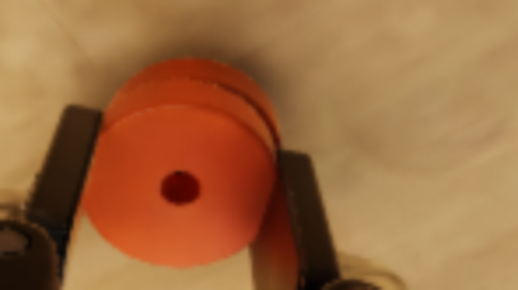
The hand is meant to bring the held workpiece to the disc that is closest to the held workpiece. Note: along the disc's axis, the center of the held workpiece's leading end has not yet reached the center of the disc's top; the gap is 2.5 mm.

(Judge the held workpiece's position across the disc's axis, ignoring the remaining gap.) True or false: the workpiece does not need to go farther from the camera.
False
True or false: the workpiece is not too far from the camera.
True
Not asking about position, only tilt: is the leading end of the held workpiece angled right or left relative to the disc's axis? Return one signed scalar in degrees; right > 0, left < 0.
-1
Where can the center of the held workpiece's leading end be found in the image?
[181, 161]
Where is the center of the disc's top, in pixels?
[190, 161]
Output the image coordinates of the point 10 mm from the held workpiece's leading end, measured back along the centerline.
[179, 191]
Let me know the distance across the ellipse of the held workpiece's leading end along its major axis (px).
189 px
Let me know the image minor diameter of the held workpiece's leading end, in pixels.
159 px
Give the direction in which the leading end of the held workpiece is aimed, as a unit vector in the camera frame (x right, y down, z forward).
[-0.04, -0.45, 0.89]
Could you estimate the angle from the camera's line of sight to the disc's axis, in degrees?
34 deg
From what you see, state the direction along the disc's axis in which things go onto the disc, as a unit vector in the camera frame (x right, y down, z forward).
[-0.03, -0.47, 0.88]
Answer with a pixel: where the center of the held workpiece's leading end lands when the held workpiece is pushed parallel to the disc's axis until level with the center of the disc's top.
[182, 154]
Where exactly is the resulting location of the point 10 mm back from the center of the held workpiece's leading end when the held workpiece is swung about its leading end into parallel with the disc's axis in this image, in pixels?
[178, 192]
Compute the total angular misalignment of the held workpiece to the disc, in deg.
1 deg
